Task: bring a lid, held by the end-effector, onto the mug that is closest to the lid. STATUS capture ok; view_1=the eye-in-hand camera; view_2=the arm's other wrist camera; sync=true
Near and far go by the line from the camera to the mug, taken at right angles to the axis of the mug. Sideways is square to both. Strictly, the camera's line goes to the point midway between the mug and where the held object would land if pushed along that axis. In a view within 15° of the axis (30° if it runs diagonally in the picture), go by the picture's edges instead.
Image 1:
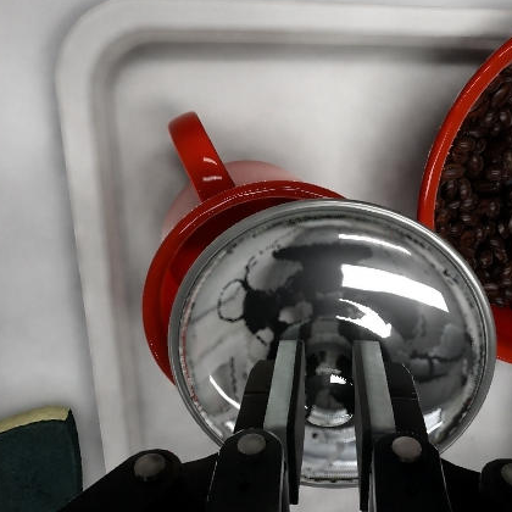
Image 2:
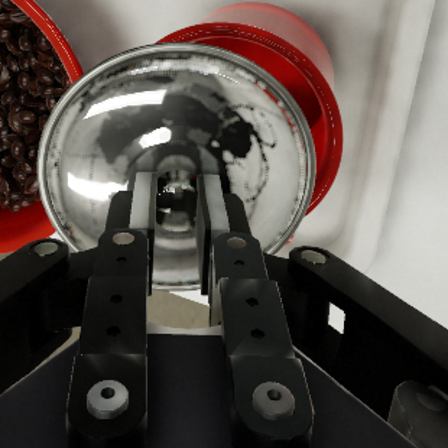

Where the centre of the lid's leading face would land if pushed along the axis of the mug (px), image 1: (301,307)
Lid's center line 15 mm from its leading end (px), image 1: (327,382)
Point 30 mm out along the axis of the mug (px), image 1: (295,350)
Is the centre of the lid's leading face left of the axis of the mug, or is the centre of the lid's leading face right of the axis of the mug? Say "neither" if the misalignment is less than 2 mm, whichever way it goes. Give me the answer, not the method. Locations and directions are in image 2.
Left
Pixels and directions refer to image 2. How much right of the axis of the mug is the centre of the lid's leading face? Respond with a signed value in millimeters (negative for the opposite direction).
-8.4
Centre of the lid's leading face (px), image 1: (327,353)
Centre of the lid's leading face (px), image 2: (177,174)
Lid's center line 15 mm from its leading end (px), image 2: (177,196)
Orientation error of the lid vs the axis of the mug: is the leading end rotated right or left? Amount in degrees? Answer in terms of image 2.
15 degrees left
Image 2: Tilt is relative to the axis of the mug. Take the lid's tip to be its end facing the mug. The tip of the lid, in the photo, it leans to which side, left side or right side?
left
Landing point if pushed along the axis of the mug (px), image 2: (199,136)
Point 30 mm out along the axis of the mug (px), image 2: (204,174)
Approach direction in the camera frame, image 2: [0.27, -0.33, 0.90]
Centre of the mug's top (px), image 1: (276,308)
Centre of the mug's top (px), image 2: (222,140)
